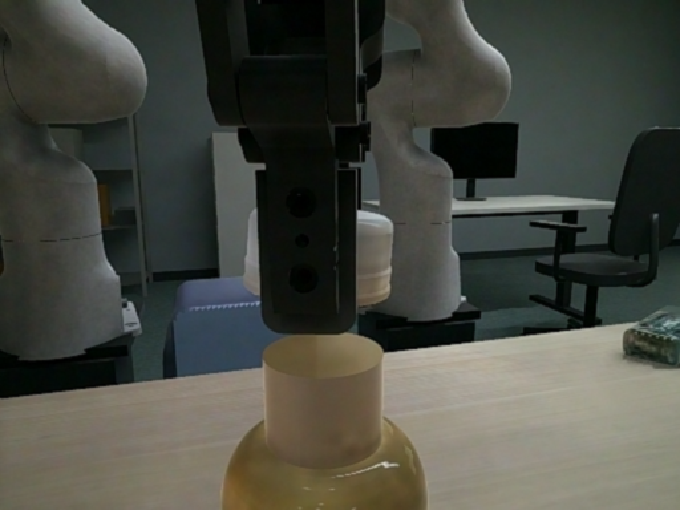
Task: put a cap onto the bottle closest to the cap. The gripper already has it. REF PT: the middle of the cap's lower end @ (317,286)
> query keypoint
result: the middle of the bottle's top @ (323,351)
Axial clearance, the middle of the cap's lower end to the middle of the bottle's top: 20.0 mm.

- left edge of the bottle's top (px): (262,353)
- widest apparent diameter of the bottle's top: 121 px
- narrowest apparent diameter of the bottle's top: 47 px
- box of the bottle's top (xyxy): [262, 331, 383, 378]
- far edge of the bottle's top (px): (322,331)
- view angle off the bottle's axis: 68°
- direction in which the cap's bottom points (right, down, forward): [-0.08, 0.98, 0.18]
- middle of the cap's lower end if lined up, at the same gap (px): (322,285)
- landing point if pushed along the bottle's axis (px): (318,353)

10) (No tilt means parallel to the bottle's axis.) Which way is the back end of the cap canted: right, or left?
It's canted right.

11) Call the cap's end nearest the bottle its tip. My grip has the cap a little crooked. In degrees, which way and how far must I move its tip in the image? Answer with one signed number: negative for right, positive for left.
-5°

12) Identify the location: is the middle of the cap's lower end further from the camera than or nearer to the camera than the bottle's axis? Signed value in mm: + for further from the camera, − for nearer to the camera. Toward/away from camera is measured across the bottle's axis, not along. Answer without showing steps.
-1.0
